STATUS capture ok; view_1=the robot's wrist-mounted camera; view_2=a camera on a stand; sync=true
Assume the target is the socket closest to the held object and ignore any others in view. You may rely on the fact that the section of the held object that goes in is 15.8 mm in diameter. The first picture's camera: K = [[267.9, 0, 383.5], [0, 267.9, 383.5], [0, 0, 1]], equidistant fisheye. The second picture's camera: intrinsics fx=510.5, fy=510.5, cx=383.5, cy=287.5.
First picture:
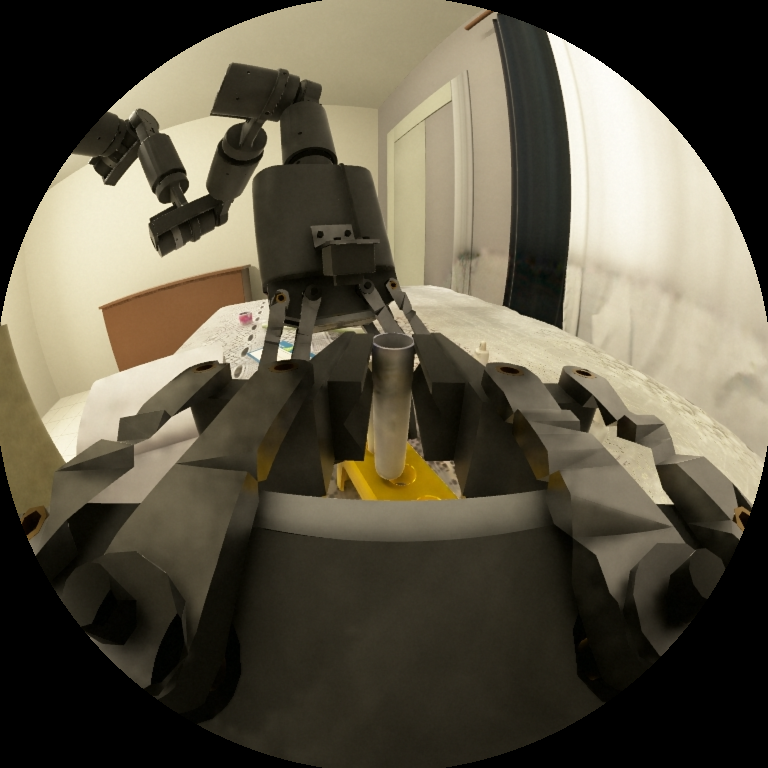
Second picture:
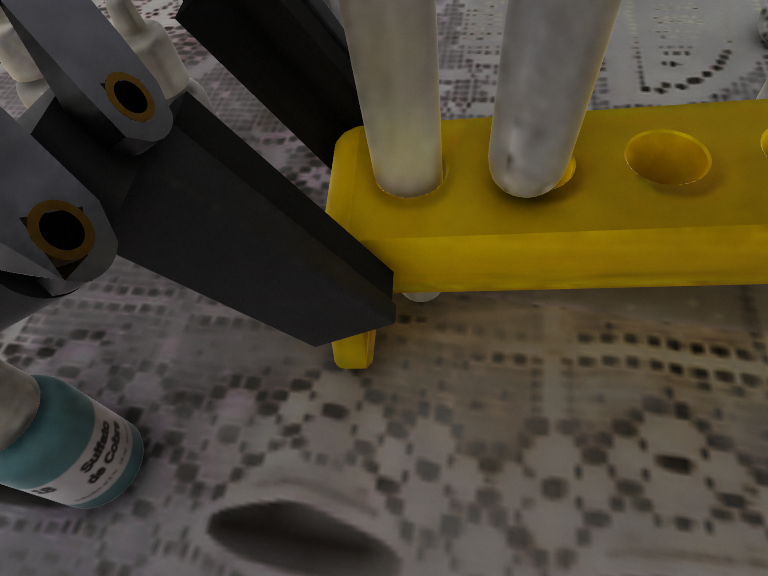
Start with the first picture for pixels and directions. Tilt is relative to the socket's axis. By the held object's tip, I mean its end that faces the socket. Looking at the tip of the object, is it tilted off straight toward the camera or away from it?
Away

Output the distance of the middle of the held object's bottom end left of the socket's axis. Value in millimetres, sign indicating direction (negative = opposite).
+6.6
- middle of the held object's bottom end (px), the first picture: (389, 471)
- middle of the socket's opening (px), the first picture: (401, 473)
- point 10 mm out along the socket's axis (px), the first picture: (402, 461)
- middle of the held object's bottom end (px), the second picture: (523, 178)
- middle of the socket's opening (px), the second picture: (535, 163)
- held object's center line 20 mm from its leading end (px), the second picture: (541, 97)
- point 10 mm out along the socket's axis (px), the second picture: (541, 126)
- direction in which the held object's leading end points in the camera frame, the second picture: [0.07, 0.54, 0.84]
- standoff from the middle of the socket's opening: 1.3 mm
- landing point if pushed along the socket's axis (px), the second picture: (522, 183)
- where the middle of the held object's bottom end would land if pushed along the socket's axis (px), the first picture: (389, 473)

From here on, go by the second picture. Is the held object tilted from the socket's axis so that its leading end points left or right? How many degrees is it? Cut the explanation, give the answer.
3 degrees left

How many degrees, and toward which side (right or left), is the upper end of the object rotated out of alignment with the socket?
3° to the right
